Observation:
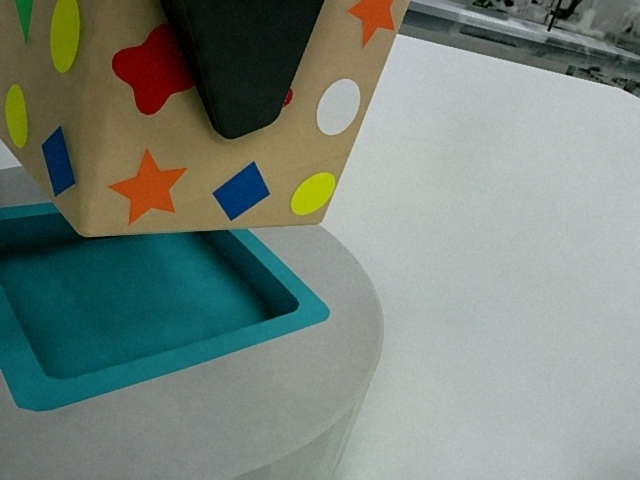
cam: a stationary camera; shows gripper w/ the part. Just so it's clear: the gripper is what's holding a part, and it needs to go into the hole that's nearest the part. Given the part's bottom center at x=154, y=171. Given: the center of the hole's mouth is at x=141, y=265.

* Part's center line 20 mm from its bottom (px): x=175, y=82
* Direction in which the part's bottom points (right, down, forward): [-0.34, 0.86, 0.38]
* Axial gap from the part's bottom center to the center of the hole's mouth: 25.1 mm
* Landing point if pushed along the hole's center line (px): x=145, y=265
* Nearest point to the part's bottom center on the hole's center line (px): x=150, y=171
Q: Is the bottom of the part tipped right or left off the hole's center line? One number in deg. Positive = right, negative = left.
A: -8
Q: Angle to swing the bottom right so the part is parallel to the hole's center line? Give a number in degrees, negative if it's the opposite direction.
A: +8
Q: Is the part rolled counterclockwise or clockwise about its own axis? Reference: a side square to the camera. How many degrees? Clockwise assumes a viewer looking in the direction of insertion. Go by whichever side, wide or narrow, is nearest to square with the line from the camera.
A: Counterclockwise, 33°
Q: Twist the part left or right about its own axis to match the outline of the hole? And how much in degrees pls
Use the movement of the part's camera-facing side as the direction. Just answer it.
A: Left, 3°
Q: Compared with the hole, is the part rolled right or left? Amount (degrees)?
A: Right, 3°
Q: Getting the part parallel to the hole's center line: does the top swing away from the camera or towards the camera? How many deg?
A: Towards, 4°
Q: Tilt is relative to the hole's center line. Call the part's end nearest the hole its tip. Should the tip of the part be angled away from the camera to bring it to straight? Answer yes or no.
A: yes
